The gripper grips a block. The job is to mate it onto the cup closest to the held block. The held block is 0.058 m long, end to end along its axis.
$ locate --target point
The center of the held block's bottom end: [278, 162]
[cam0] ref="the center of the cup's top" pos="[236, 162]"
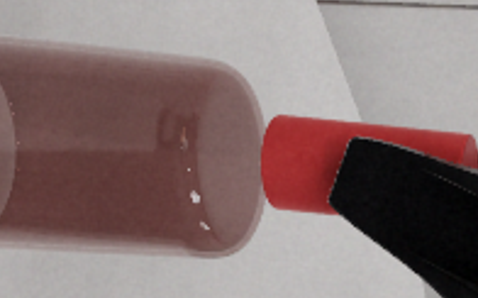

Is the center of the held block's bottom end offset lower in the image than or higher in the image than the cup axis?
higher
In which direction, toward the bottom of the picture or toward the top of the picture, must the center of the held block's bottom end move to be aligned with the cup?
down
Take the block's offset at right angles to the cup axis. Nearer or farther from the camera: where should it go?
farther
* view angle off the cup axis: 67 deg
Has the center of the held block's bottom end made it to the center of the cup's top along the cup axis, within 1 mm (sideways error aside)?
no
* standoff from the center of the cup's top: 17.6 mm
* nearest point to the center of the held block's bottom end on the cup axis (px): [292, 167]
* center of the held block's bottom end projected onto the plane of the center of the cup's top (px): [220, 157]
